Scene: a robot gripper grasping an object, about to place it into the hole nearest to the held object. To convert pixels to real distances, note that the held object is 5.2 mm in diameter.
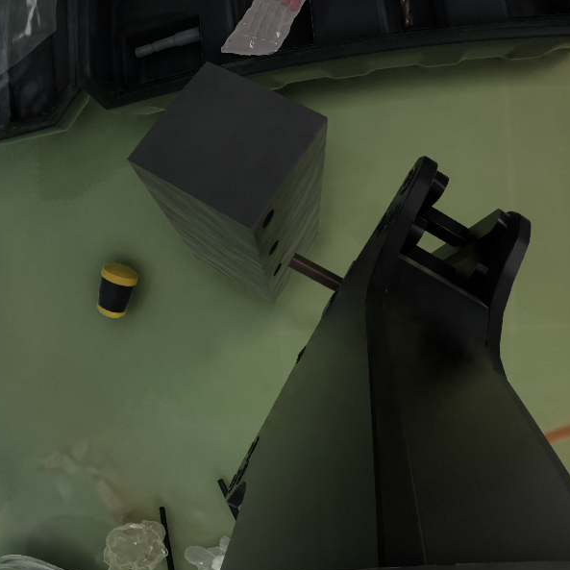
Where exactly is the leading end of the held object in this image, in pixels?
[291, 259]
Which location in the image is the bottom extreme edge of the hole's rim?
[269, 256]
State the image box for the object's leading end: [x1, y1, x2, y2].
[287, 252, 295, 266]
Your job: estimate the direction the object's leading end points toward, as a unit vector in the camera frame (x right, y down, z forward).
[-0.87, -0.47, -0.17]
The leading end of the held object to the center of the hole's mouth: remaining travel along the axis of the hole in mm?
7 mm
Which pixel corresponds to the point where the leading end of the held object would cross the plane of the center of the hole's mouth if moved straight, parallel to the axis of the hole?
[273, 248]
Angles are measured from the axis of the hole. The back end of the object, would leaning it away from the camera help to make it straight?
No
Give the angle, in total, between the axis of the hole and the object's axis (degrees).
15 degrees
